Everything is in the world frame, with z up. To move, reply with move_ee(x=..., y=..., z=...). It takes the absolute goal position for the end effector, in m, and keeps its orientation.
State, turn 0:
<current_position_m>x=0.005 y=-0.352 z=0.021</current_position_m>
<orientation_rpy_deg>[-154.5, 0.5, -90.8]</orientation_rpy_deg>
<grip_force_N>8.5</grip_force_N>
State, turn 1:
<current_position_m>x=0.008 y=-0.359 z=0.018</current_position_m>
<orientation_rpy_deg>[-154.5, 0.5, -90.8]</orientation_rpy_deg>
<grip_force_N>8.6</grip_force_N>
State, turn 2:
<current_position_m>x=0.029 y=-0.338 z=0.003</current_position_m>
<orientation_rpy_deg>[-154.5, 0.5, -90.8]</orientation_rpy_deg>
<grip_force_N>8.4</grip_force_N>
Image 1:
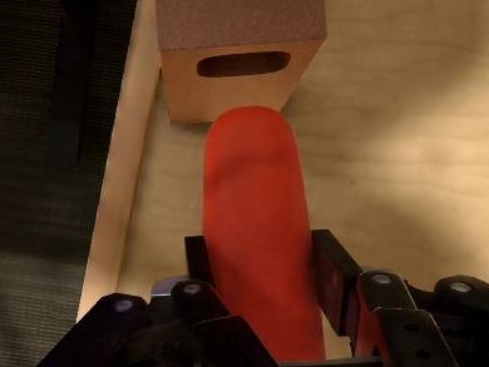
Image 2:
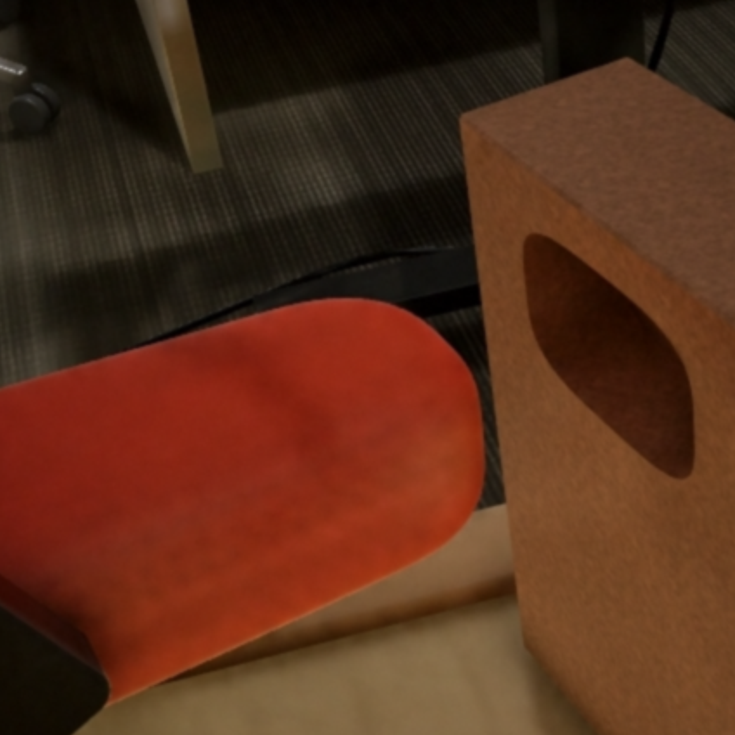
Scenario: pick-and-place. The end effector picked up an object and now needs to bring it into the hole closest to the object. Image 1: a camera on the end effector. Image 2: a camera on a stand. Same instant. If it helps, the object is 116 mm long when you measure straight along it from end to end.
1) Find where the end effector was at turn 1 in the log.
x=0.008 y=-0.359 z=0.018
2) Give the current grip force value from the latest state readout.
8.4 N
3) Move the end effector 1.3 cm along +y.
move_ee(x=0.029, y=-0.325, z=0.003)
